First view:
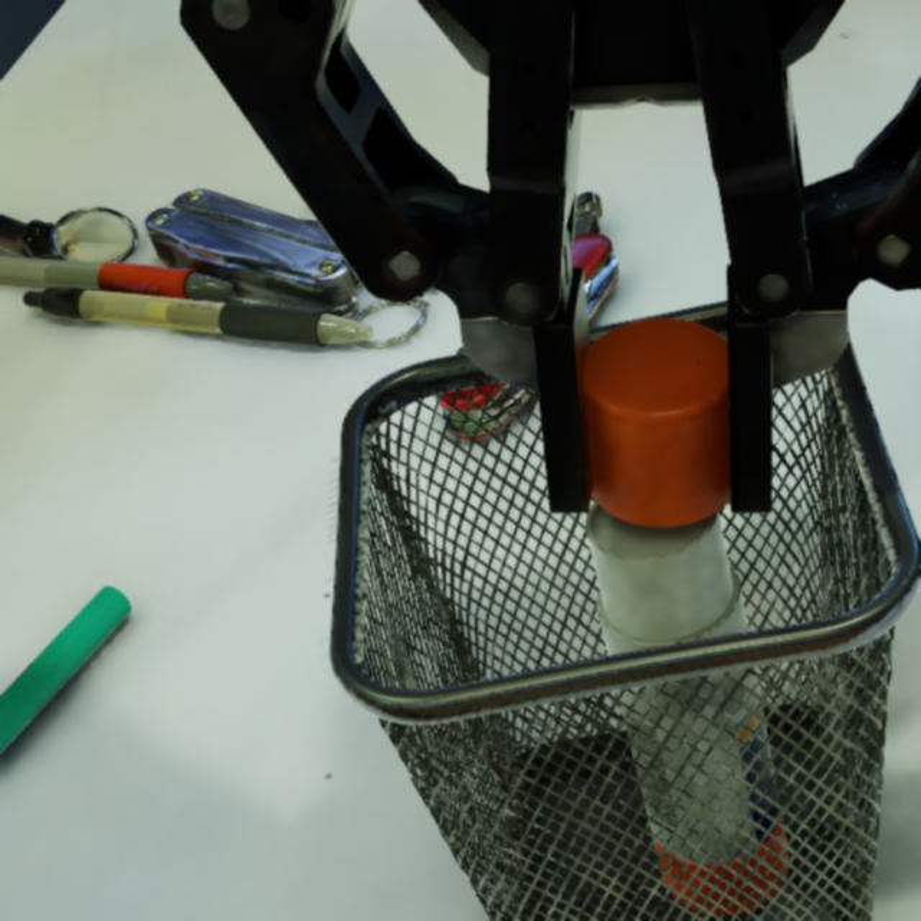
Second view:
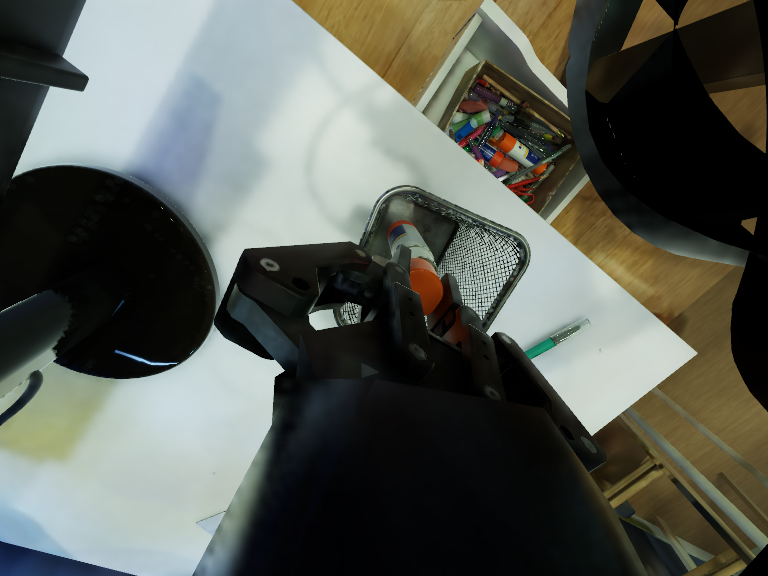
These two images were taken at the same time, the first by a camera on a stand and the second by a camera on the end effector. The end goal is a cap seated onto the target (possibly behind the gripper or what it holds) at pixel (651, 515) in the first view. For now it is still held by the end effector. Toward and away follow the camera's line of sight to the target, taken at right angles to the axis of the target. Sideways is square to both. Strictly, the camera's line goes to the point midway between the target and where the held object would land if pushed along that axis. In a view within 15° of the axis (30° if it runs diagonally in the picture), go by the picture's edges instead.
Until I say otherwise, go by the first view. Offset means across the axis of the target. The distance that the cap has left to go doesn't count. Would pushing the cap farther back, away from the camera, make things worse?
Yes
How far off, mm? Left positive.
-3.8 mm
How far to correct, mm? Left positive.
3.8 mm
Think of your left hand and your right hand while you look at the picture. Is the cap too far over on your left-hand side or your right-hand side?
It's too far over on the right-hand side.
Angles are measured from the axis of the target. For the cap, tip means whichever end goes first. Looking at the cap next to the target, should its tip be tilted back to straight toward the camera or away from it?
Its tip should be tilted back toward the camera.
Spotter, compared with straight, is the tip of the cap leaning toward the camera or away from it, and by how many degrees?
Away from the camera, 4°
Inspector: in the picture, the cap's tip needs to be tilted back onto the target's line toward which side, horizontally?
Right
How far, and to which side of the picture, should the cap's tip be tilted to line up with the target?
6° to the right
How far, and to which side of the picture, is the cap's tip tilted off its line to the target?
6° to the left
